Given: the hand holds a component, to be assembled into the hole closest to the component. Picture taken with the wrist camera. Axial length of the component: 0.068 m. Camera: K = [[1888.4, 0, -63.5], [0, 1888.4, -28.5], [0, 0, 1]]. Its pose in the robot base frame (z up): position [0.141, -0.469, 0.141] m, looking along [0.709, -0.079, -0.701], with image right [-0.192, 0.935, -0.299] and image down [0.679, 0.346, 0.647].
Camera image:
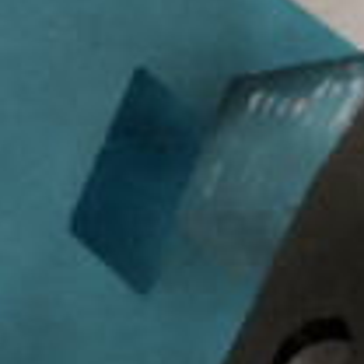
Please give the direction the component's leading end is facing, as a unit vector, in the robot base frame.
[0.80, -0.48, -0.36]
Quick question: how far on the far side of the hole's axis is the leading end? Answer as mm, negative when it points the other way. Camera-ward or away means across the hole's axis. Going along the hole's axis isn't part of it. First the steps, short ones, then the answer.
Leading end at (231, 178), hole at (142, 181)
Gap along the axis ≈ 5.1 mm
Pushed straight in, it lands at (195, 180)
Its miss has a component of 53.3 px further from the camera
Scale that way ≈ 10.51 px/mm
Offset = 53.3 / 10.51 = 5.1 mm
So: 5.1
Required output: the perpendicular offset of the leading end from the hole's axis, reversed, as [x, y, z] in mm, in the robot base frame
[-0.8, -4.2, 2.8]
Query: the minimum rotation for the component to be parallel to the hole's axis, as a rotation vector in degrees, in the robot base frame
[3, 3, 2]
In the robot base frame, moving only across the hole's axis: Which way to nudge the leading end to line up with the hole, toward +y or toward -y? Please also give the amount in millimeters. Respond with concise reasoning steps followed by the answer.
Move toward the bottom of the picture ≈ -0.1 mm, along [0.58, 0.39, 0.71]
Move further from the camera ≈ -5.1 mm, along [0.14, 0.81, -0.56]
y: -0.1 × 0.39 + -5.1 × 0.81 = -4.2 mm
So: -y, 4.2 mm
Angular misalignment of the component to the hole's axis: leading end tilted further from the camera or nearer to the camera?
Nearer
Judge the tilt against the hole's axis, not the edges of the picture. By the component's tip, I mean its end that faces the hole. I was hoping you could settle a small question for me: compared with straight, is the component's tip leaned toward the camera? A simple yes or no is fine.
Yes
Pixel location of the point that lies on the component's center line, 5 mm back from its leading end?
(272, 175)
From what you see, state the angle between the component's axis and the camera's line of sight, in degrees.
39°
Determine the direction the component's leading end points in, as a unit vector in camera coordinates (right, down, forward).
[-0.50, 0.14, 0.86]
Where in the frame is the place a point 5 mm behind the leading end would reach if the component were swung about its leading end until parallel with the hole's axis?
(268, 177)
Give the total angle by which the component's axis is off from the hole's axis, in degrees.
5°
